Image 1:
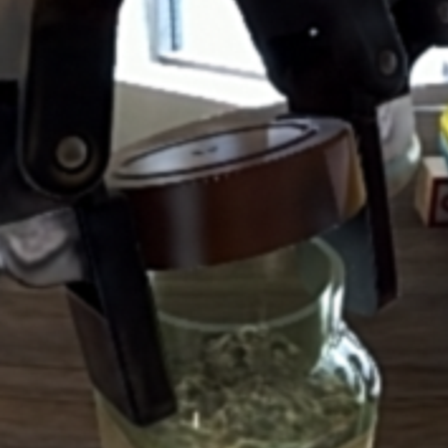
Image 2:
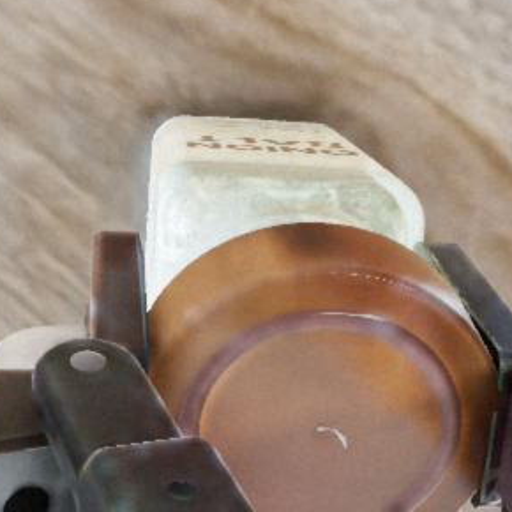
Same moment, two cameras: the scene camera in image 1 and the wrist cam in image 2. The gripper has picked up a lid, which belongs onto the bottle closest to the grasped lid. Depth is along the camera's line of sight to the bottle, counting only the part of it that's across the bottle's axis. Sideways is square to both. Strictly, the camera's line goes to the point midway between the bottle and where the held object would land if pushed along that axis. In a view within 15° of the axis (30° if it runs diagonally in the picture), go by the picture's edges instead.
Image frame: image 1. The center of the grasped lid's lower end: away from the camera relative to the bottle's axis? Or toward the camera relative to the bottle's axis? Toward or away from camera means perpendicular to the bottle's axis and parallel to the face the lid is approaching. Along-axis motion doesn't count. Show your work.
Image 1: leading end at [228, 220], bottle at [231, 267]
Image 2: leading end at [302, 375], bottle at [295, 350]
Let g be the gap along the axis, d the offset away from image 1's camera, and s the offset to the right in image 1
s ≈ -0.3 mm
In image 1 it looks 7.8 mm out along the axis: 0.87 g + 0.49 d = 7.8
In image 2 it looks -0.4 mm across the axis (right is positive): -0.84 d - 0.54 s = -0.4
Solving: g = 8.6 mm, d = 0.7 mm
Final answer: away
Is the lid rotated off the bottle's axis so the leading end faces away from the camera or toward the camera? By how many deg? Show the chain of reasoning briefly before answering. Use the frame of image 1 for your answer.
If it were straight, the lid would be seen about 64° from end-on
It's seen about 75° from end-on
Its rear end leans 75 - 64 = 11° away from the camera, so its leading end points toward the camera
Final answer: toward, 11°
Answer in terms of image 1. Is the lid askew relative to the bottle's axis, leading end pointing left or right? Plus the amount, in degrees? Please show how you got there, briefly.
Leading end at [228, 220]
10 mm back along its center line: [216, 161]
If it were straight, that would be at [227, 163]
The difference has a component of 11.7 px left
At about 6.22 px/mm, that's 11.7 / 6.22 = 1.9 mm
Its rear end leans asin(1.9 / 10) = 11° that way, so its leading end points right
Final answer: right, 11°
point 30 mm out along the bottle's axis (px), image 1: [227, 95]
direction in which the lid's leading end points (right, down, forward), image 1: [0.22, 0.97, 0.12]
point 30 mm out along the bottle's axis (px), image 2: [327, 433]
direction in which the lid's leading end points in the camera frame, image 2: [0.01, -0.39, 0.92]
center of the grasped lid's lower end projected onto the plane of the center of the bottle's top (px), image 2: [294, 354]
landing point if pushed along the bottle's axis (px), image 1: [229, 265]
